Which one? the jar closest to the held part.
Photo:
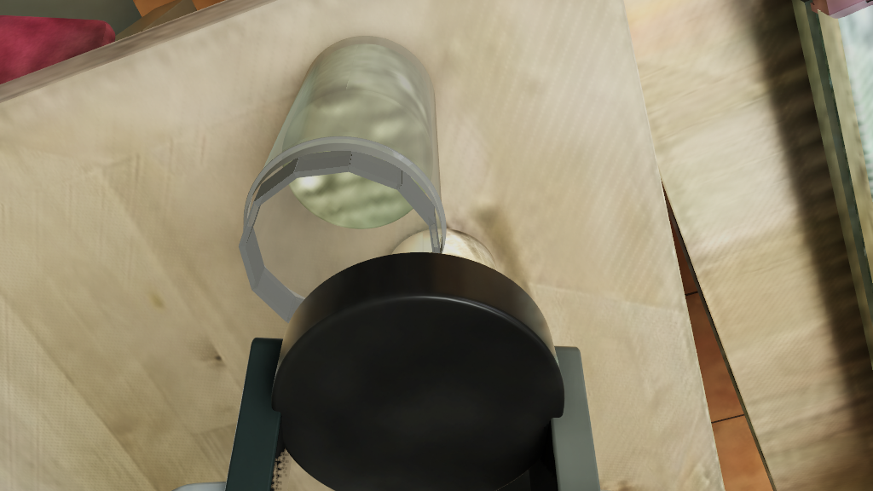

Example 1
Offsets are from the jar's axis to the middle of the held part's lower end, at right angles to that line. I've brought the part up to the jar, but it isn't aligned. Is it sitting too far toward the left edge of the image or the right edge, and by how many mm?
The right edge, 17 mm
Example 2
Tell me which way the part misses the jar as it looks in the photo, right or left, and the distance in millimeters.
Right, 17 millimeters
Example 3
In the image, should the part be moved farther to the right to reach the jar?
No
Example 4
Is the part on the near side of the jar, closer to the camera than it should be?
No
